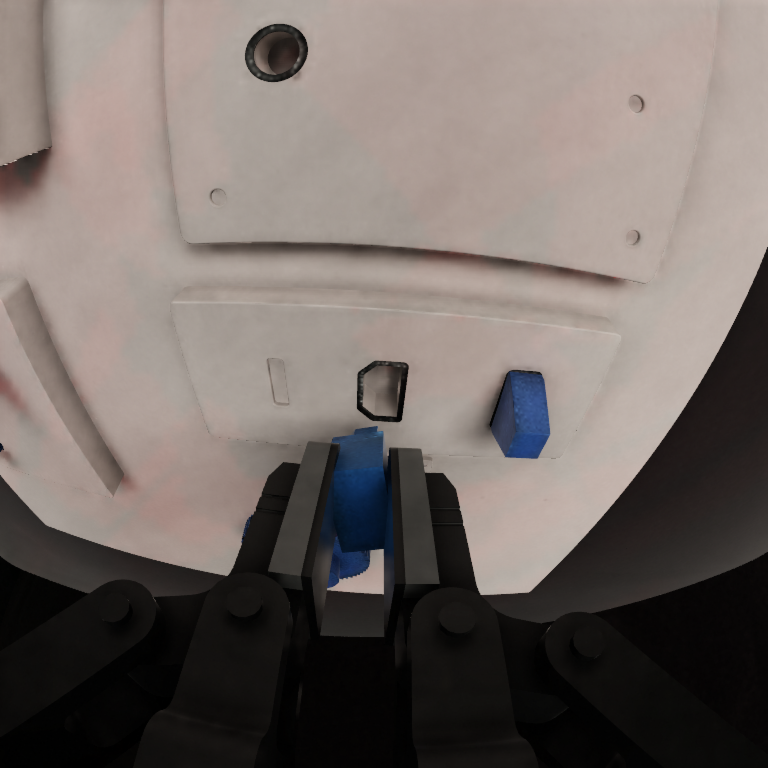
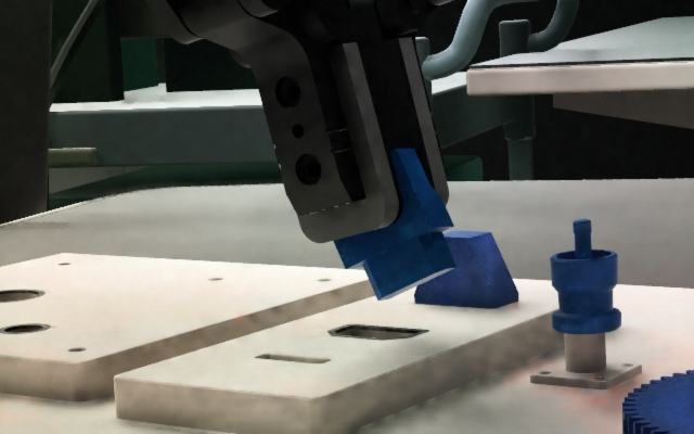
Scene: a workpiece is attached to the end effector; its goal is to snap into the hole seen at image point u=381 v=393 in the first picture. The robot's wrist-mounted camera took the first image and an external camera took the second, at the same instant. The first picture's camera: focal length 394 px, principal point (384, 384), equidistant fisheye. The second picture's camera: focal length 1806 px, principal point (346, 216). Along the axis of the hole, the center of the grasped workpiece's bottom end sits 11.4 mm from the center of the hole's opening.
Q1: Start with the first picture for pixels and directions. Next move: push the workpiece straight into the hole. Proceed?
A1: No. Tilt the workpiece's rear end 25° to the far side, pivoting on its leading end. Move the workpiece 3 mm right and 13 mm to the near side. Then push it straight in.
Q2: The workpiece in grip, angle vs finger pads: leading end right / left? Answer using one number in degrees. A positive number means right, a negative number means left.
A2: 0
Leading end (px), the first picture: (367, 456)
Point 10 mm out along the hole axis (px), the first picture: (379, 420)
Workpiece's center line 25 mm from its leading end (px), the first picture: (361, 508)
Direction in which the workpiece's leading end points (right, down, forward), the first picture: [0.00, -0.28, 0.96]
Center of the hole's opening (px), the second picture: (373, 332)
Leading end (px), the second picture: (415, 285)
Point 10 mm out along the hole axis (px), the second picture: (371, 286)
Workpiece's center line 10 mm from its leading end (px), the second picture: (396, 240)
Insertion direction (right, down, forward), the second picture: [0.05, 0.99, 0.13]
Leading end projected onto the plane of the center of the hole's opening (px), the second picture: (418, 338)
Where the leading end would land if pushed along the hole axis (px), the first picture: (369, 425)
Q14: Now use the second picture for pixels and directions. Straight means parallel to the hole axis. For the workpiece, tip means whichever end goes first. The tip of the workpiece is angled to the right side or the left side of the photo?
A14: It is angled to the right side.
